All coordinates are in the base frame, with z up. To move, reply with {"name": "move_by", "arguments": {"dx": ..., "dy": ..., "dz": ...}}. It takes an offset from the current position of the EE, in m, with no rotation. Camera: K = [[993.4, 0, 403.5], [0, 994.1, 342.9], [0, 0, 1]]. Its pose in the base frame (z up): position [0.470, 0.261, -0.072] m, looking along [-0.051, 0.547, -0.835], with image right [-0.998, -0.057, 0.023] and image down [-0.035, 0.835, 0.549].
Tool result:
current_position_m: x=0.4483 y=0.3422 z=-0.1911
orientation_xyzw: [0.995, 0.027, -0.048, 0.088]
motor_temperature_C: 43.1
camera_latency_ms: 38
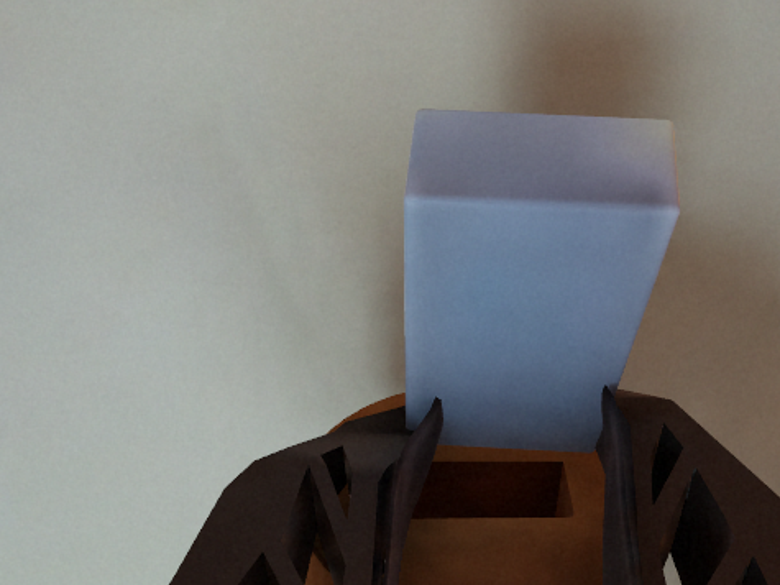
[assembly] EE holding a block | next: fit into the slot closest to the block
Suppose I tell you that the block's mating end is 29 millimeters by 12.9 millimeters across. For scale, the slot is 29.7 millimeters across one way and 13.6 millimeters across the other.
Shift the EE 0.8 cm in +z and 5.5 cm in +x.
{"name": "move_by", "arguments": {"dx": 0.0550, "dy": 0.0000, "dz": 0.0080}}
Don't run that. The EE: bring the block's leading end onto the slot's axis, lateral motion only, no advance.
{"name": "move_by", "arguments": {"dx": 0.0031, "dy": 0.0001, "dz": 0.0024}}
